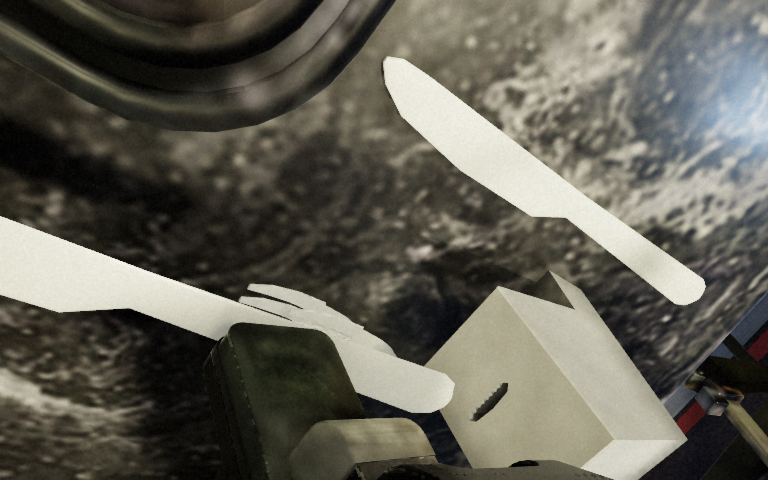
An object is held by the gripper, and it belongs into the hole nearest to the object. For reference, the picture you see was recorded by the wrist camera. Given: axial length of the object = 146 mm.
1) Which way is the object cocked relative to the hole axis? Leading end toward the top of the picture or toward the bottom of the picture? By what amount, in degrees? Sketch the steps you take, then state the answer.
Leading end at (447, 400)
50 mm back along its center line: (232, 329)
If it were straight, that would be at (254, 387)
The difference has a component of 59.7 px toward the top of the picture
At about 5.87 px/mm, that's 59.7 / 5.87 = 10.2 mm
Its back end leans asin(10.2 / 50) = 12° that way, so its leading end points toward the bottom of the picture
Answer: Down, 12°

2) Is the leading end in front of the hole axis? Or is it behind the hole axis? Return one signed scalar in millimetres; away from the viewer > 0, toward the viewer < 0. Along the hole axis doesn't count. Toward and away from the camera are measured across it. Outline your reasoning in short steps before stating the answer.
Leading end at (447, 400), hole at (489, 403)
Gap along the axis ≈ 21.3 mm
Pushed straight in, it lands at (502, 404)
Its miss has a component of 13.0 px toward the viewer
Scale that way ≈ 3.43 px/mm
Offset = 13.0 / 3.43 = 3.8 mm
Answer: -3.8

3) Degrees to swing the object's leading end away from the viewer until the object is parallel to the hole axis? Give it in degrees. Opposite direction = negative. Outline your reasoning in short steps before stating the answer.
If it were straight, the object would be seen about 38° from end-on
It's seen about 56° from end-on
Its back end leans 56 - 38 = 18° away from the viewer, so its leading end points toward the viewer
Answer: 18
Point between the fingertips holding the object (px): (264, 340)
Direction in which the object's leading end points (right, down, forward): [0.85, 0.37, 0.38]
